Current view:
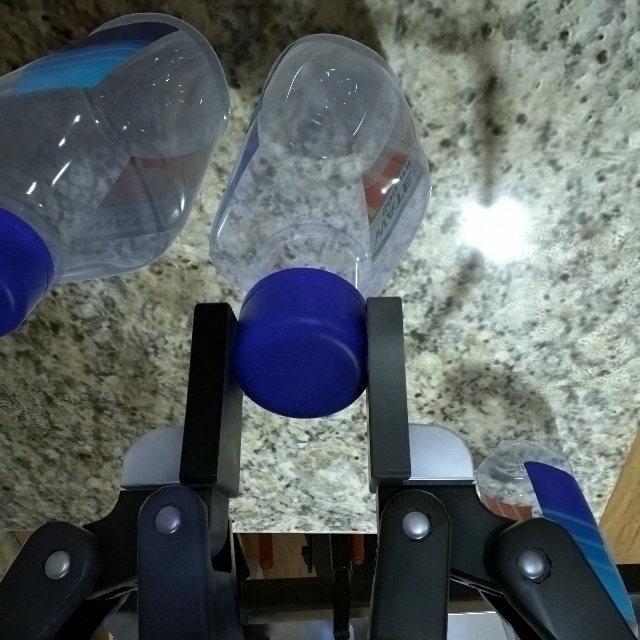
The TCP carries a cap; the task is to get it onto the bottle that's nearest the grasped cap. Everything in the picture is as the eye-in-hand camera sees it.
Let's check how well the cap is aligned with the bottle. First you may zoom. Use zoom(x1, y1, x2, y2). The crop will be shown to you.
zoom(210, 230, 400, 420)
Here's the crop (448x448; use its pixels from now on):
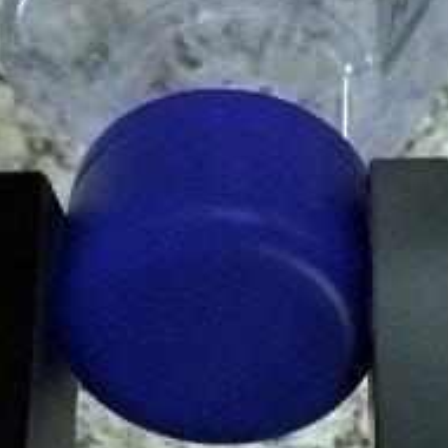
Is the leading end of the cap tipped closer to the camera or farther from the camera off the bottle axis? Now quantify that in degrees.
closer, 0.7°
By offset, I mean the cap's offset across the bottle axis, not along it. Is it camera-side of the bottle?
Yes.
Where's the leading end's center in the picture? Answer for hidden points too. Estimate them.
(224, 217)
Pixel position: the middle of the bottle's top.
(233, 188)
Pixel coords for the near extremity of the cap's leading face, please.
(237, 86)
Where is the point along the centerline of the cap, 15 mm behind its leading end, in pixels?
(216, 320)
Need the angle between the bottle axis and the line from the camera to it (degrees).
36.6°
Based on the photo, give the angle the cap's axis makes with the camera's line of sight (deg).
38.5°
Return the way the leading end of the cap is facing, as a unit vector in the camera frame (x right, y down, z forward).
[0.03, -0.62, 0.79]
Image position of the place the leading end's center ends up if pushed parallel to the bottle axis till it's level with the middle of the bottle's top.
(229, 171)
